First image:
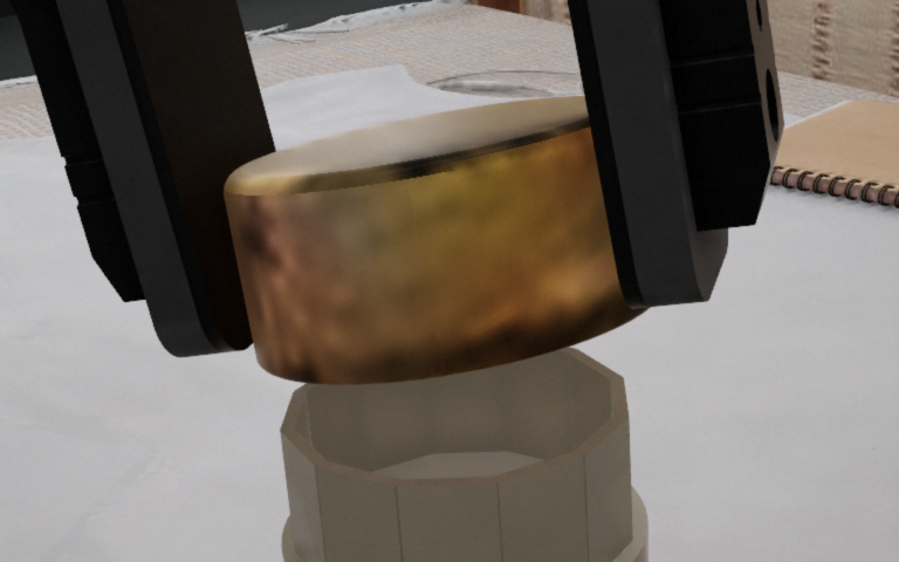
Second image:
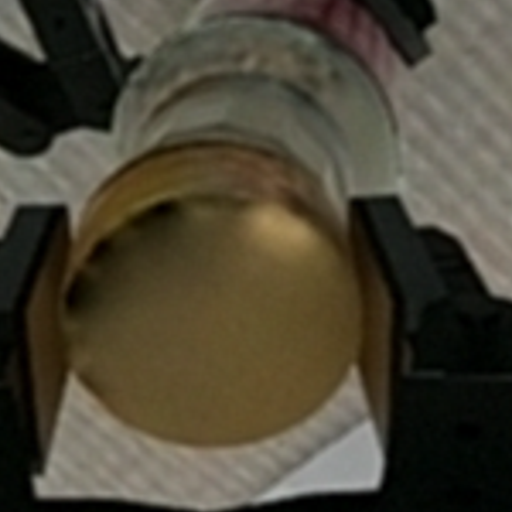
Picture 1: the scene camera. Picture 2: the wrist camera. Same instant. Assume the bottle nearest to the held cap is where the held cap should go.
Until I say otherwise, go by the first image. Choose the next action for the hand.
Swing the held cap's tail end 6° to the right and 8° toward the viewer, pivoting on its leading end. Shift the held cap 0.0021 m toward the viewer. Then slide it straight on.
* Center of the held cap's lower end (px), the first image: (460, 319)
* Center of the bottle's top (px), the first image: (455, 403)
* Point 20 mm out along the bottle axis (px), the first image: (440, 211)
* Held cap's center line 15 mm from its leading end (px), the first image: (432, 171)
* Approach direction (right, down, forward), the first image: [0.07, 0.94, 0.35]
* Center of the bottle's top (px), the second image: (221, 232)
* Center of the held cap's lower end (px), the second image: (210, 267)
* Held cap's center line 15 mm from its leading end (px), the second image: (211, 321)
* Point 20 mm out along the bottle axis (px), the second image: (200, 285)
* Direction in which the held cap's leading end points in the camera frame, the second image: [-0.02, -0.26, 0.96]
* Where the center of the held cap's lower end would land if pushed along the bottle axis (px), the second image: (218, 246)
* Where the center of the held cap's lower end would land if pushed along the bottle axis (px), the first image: (465, 393)
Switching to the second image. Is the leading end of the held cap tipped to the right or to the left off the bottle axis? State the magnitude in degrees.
Left, 10°
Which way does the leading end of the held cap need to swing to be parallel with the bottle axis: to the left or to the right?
Right
